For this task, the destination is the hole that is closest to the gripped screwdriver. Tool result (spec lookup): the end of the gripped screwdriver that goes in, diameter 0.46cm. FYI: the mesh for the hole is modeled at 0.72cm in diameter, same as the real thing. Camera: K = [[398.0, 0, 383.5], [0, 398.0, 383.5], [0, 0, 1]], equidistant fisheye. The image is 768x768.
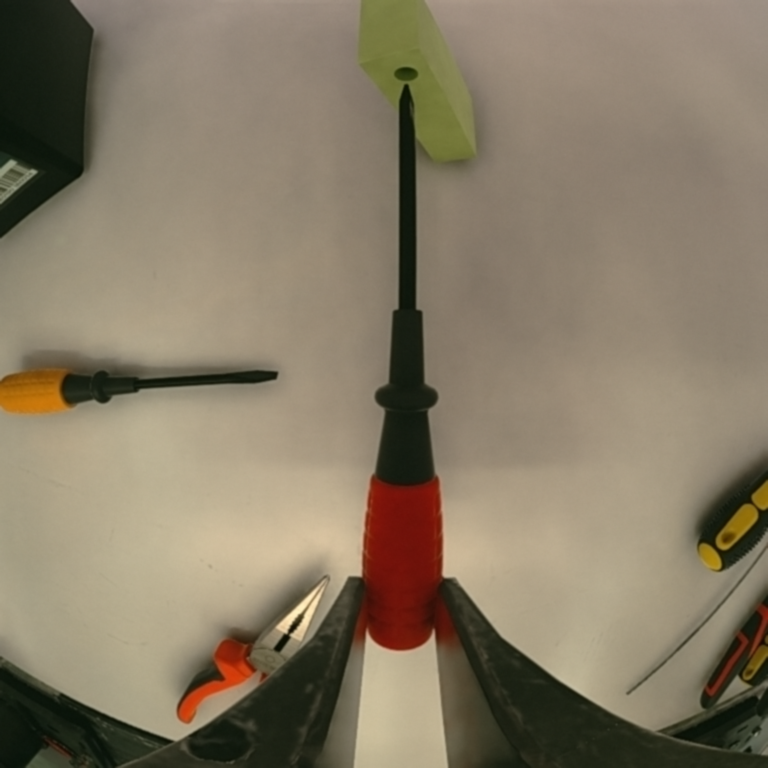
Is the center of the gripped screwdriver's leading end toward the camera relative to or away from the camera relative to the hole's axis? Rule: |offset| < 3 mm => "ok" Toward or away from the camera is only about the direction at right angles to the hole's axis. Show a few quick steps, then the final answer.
Leading end at (406, 84), hole at (406, 74)
Gap along the axis ≈ 5.9 mm
Pushed straight in, it lands at (406, 70)
Its miss has a component of 3.8 px toward the camera
Scale that way ≈ 2.04 px/mm
Offset = 3.8 / 2.04 = 1.9 mm
Answer: ok
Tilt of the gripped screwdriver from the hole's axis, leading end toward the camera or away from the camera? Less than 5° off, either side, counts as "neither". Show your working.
If it were straight, the gripped screwdriver would be seen about 51° from end-on
It's seen about 54° from end-on
Its back end leans 54 - 51 = 3° away from the camera, so its leading end points toward the camera
Answer: neither
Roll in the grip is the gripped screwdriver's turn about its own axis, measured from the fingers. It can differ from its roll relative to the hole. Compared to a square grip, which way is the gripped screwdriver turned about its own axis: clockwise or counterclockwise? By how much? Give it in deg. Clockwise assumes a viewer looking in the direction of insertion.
Counterclockwise, 22°
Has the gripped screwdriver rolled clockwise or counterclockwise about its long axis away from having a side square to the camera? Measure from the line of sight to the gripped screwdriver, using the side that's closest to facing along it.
Counterclockwise
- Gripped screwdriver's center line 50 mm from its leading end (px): (407, 247)
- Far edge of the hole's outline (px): (406, 81)
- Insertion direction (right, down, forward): [0.01, -1.00, -0.07]
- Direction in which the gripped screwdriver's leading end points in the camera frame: [0.01, -0.99, -0.12]
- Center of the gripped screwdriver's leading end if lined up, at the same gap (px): (406, 88)
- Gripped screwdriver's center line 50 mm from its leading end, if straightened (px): (408, 245)
